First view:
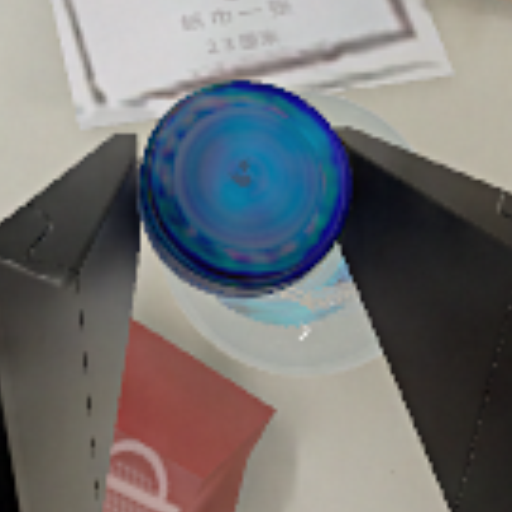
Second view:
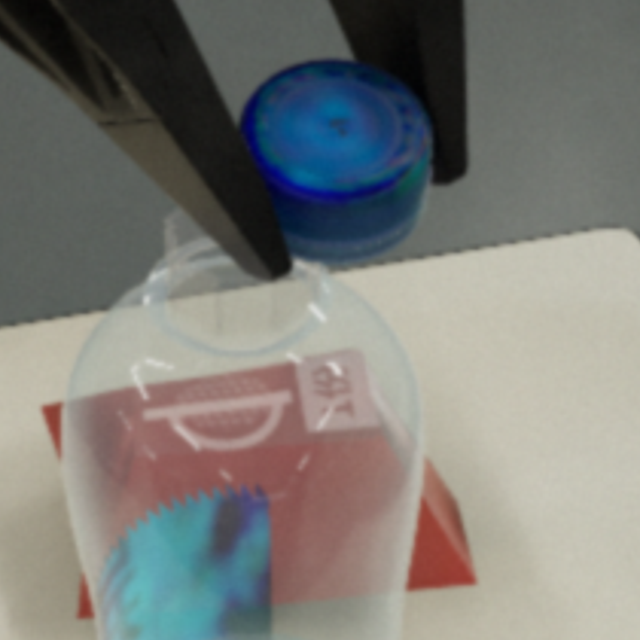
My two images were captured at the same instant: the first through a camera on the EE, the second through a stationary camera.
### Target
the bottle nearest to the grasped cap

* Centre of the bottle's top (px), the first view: (320, 230)
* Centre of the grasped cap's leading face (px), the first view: (234, 199)
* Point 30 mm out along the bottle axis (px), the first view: (354, 239)
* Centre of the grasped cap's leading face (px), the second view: (331, 190)
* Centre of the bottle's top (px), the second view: (241, 233)
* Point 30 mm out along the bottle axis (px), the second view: (236, 80)
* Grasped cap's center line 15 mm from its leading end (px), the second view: (335, 129)
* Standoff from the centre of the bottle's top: 6.0 mm
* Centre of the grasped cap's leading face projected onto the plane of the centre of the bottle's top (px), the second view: (331, 219)
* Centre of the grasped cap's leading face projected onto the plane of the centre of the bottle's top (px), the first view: (234, 199)

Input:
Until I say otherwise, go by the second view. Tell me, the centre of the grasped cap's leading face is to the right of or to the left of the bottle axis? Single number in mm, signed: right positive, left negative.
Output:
15.4

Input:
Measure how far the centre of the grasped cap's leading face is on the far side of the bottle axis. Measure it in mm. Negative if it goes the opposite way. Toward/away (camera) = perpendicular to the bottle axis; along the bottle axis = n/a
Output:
3.7

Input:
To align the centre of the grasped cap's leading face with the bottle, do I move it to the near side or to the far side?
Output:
Near side

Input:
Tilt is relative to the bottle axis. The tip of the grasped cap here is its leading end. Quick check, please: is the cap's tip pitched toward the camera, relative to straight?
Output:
No

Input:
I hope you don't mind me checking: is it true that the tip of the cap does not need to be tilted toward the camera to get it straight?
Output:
No

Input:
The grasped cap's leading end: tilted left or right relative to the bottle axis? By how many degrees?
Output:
Left, 1.5 degrees
